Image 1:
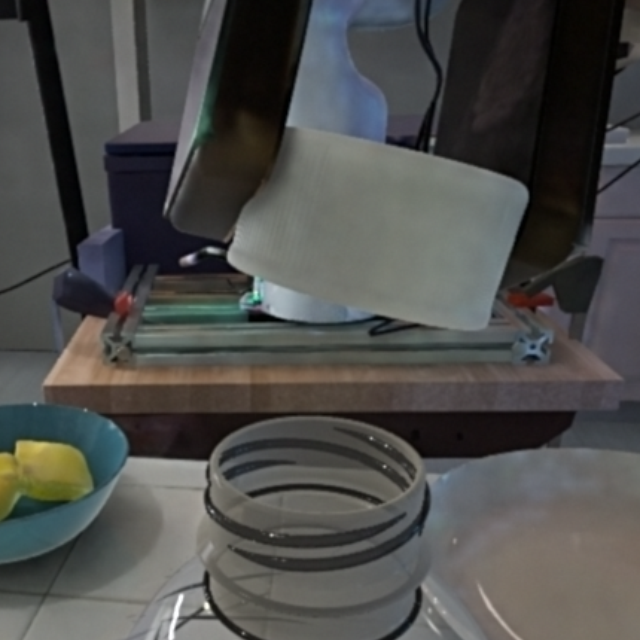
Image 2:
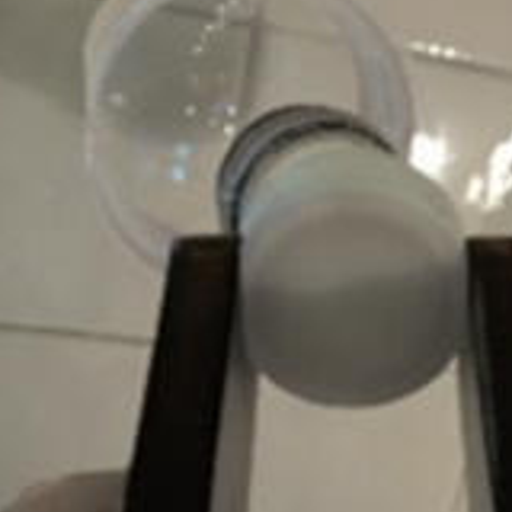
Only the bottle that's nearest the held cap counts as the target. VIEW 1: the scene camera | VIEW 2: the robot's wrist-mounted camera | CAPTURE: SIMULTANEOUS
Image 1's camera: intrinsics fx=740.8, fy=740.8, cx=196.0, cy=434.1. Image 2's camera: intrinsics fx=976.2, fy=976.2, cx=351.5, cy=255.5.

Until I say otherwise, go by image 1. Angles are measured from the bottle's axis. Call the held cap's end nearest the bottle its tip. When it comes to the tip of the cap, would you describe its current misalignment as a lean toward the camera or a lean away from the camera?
Toward
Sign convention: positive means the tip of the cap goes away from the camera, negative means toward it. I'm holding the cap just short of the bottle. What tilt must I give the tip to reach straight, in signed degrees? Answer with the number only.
9
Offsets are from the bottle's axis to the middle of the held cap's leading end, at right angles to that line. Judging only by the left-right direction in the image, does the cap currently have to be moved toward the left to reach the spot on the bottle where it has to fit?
Yes
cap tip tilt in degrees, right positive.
-13
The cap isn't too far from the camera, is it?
No, it isn't.
